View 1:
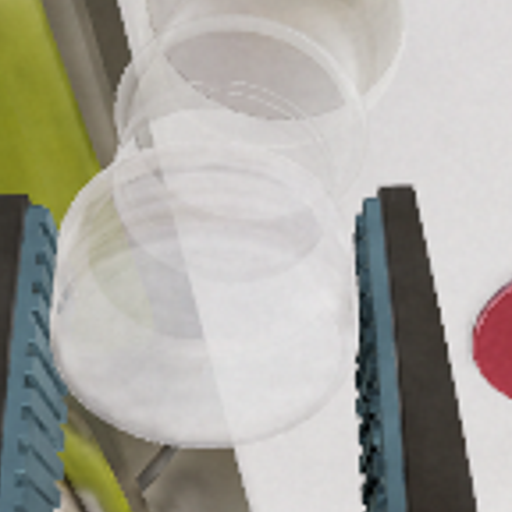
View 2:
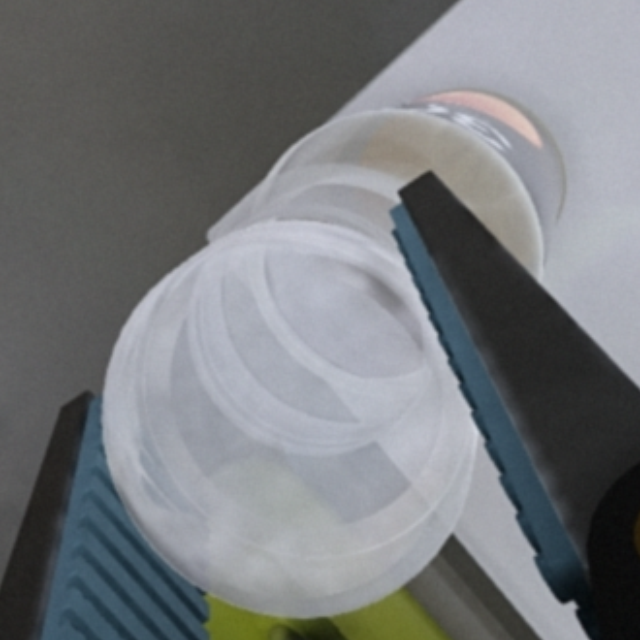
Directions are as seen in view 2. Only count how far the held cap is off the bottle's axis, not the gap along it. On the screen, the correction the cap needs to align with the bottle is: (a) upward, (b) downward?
(a) upward
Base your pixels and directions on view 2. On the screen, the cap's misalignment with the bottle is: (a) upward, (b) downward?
(b) downward
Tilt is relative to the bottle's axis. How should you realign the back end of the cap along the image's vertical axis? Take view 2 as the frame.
Tilt it down
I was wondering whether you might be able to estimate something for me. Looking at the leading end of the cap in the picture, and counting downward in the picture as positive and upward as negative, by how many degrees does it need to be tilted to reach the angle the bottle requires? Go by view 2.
-7°
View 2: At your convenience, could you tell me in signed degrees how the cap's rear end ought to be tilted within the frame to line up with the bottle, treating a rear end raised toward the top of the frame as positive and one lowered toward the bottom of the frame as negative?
-7°
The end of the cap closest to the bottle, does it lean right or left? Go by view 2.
It leans left.
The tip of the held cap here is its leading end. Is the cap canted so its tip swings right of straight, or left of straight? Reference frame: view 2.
Left
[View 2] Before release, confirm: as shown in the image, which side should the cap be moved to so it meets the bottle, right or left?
Left
